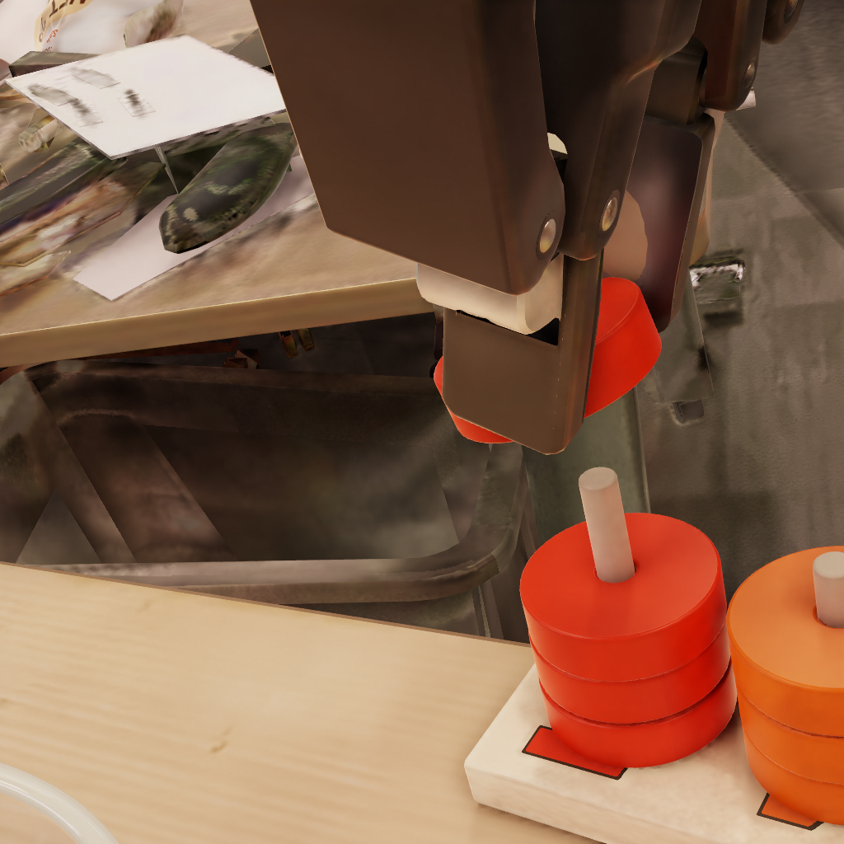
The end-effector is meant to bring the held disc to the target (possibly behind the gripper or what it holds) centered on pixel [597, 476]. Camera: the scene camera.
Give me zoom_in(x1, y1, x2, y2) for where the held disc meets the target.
zoom_in(400, 280, 740, 620)
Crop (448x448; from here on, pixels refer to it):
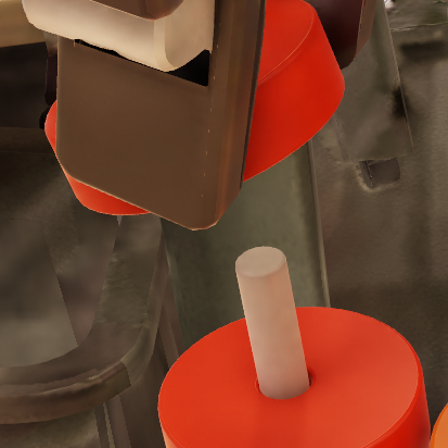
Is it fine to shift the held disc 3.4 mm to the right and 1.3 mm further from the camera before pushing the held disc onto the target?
Not yet. Swing the held disc's upper end 12° to the right and 7° nearer to the camera, pivoting on its lower end. Then make that move, and push it straight on.
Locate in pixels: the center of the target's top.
(259, 259)
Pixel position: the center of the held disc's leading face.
(208, 136)
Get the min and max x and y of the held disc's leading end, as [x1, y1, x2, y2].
[76, 62, 346, 217]
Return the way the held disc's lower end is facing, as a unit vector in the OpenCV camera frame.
[0.42, 0.84, 0.35]
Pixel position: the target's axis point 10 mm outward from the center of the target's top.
(247, 196)
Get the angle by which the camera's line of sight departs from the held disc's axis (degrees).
68
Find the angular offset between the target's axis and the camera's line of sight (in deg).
56
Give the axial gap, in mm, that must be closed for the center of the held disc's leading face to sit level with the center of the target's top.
20.6 mm
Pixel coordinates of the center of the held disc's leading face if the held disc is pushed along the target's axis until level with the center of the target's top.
(235, 269)
